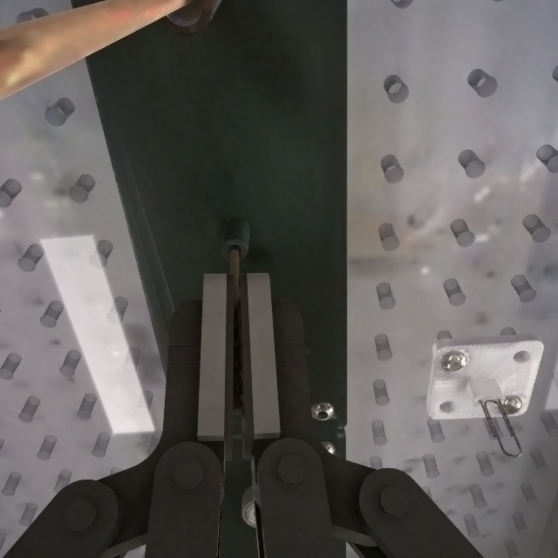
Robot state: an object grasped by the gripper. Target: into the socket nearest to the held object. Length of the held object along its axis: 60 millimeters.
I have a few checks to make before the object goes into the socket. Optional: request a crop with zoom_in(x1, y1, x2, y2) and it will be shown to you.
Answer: zoom_in(170, 210, 280, 320)
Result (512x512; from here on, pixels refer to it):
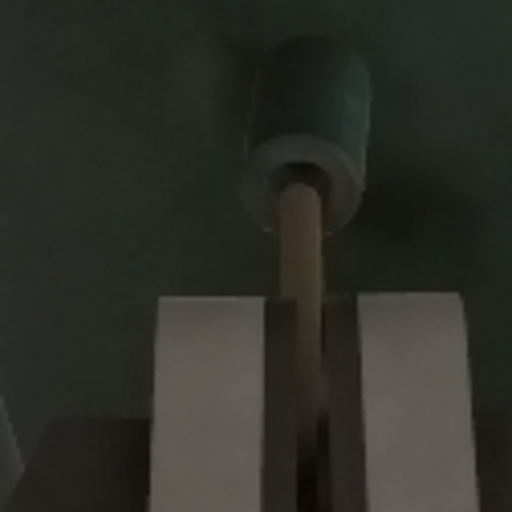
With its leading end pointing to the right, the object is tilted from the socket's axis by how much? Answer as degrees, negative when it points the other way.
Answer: -5
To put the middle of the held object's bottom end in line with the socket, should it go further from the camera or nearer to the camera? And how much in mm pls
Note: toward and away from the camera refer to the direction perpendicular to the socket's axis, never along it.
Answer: 2 mm further
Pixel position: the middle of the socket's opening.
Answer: (299, 191)
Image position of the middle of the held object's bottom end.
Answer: (299, 198)
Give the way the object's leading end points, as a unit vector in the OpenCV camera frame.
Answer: [-0.08, -0.57, 0.82]
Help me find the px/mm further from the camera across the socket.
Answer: 13.2
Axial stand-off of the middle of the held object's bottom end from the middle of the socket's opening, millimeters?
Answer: 4 mm
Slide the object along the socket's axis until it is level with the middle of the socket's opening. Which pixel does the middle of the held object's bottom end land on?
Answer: (303, 170)
